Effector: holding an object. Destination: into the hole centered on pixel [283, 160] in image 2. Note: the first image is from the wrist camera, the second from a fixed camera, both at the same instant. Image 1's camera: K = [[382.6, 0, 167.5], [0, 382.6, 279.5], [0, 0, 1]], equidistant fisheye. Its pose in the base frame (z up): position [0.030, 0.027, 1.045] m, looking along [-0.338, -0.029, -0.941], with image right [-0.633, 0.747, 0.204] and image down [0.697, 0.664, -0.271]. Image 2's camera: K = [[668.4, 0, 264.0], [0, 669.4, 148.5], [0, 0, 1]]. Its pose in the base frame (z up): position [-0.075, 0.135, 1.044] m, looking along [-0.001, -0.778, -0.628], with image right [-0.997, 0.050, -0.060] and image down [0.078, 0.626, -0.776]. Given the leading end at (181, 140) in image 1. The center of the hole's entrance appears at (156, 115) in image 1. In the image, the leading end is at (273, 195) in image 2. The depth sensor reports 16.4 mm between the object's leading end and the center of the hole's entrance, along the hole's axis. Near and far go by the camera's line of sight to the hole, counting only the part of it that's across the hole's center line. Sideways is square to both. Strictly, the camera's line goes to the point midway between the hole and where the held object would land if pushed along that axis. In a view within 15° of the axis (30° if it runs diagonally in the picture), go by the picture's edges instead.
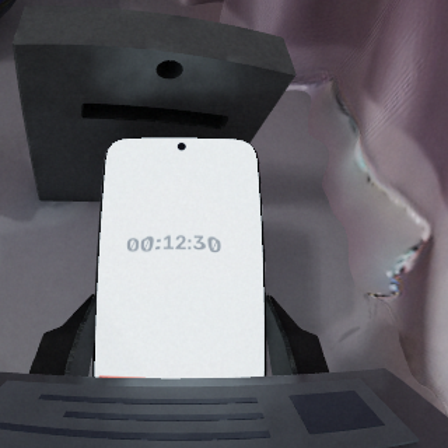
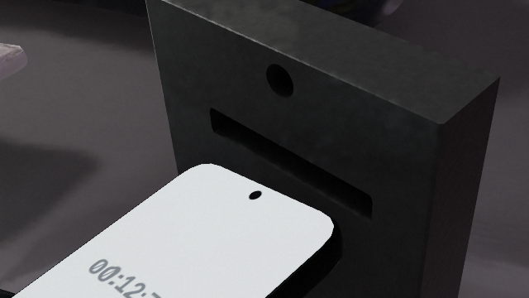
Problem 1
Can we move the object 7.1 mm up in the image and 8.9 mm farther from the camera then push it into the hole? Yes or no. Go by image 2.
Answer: No. Swing the object's tail end 6.2° closer to the camera, pivoting on its leading end. Twist it 13.7° clockwise, as seen from its tail end. Then make that move, and slide it straight in.

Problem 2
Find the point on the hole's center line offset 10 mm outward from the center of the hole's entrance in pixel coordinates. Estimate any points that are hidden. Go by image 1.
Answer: (156, 131)

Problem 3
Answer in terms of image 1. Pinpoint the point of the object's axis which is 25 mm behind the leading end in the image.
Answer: (181, 188)

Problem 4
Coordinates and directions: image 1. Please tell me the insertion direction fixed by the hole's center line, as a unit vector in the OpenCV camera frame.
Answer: [-0.05, -0.96, 0.27]

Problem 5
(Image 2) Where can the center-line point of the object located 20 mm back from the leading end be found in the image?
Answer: (225, 234)

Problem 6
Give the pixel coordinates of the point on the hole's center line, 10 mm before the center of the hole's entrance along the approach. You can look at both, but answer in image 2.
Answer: (262, 175)

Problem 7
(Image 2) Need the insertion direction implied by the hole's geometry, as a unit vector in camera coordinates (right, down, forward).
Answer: [0.70, -0.48, 0.53]

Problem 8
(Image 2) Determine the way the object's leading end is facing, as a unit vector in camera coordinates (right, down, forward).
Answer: [0.72, -0.55, 0.44]

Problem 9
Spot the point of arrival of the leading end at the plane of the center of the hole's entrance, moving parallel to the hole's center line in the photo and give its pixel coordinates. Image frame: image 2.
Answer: (309, 169)

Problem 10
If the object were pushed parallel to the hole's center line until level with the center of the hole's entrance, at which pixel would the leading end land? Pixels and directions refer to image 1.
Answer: (179, 114)

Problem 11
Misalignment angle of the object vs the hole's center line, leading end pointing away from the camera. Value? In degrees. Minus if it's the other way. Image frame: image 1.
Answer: -5.3
